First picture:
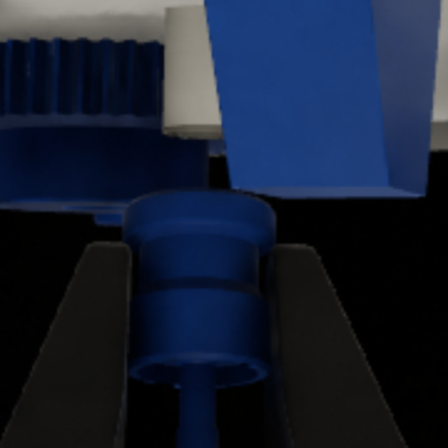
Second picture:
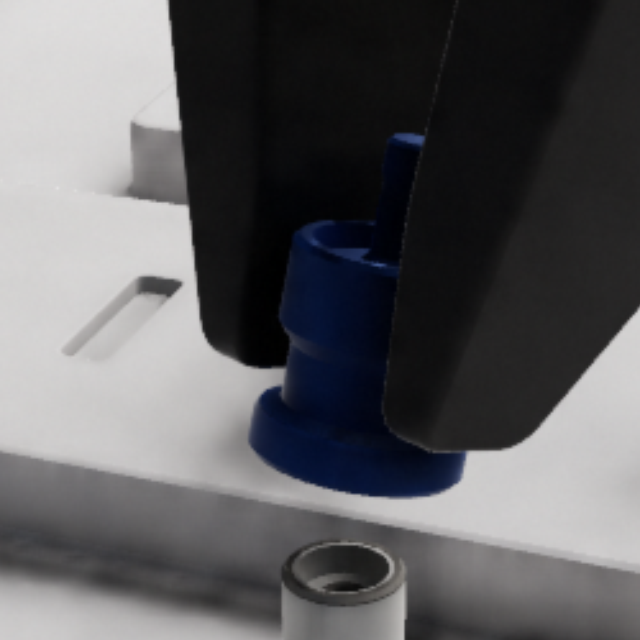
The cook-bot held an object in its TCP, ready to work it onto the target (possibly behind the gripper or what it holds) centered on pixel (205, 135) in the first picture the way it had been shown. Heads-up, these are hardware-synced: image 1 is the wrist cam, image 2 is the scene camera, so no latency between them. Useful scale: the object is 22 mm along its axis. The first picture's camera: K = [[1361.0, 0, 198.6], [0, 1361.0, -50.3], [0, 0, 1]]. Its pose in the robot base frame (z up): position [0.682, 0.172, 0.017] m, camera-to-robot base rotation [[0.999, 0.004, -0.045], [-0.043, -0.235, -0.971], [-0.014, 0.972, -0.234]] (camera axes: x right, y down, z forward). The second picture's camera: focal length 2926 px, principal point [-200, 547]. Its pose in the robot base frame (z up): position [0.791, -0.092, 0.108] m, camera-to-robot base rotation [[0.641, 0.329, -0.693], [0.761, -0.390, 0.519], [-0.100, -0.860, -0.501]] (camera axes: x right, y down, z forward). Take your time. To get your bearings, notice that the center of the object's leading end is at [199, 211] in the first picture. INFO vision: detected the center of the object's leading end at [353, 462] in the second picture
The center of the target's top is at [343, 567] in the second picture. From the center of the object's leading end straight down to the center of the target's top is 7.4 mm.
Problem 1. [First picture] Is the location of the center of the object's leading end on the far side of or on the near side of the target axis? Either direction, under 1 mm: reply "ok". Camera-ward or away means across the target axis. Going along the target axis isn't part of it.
Near side

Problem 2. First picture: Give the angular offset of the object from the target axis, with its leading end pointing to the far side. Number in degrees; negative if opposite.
+15

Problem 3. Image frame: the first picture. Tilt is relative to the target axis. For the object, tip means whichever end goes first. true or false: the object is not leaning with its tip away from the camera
false

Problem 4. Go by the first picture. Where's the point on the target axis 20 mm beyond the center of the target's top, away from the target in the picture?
[202, 348]

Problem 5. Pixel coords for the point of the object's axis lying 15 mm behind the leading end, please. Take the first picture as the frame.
[197, 372]

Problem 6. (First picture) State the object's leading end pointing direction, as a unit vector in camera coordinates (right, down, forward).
[0.01, -0.87, 0.48]

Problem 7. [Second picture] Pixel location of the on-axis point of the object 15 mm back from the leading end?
[395, 248]

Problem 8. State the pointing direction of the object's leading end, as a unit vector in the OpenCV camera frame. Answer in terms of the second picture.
[-0.12, 0.93, 0.36]

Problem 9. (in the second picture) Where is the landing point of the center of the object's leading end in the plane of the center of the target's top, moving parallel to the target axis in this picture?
[353, 555]

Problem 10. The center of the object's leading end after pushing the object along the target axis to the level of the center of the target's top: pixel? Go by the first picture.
[200, 133]

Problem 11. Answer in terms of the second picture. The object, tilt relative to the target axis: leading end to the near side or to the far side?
Near side

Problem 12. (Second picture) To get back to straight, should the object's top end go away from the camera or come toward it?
Toward
